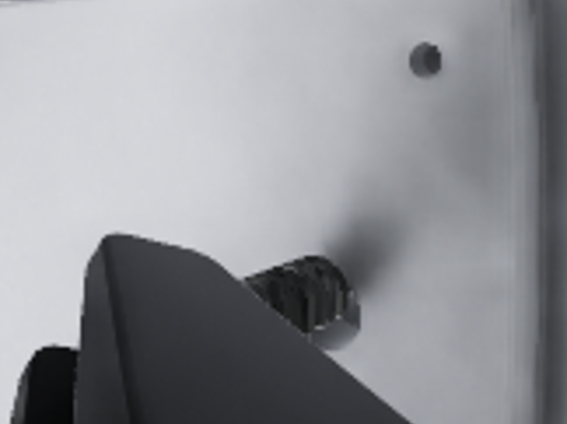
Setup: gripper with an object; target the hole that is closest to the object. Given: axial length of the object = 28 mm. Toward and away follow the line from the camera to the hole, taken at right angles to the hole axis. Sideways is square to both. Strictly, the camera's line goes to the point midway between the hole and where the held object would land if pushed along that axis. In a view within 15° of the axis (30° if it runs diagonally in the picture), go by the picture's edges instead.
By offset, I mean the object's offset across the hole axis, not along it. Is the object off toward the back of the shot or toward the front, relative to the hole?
Toward the front
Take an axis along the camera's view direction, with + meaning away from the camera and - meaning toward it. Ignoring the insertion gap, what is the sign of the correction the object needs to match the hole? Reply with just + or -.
+
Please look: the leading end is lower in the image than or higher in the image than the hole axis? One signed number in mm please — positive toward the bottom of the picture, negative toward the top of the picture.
-3
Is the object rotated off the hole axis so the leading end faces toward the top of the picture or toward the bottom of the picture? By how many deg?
down, 2°
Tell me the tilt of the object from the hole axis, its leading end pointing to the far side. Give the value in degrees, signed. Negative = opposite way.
-3
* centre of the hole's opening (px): (325, 314)
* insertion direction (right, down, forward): [0.59, -0.01, 0.81]
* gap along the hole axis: 3 mm
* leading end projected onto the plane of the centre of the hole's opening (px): (331, 282)
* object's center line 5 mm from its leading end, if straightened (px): (295, 300)
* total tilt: 4°
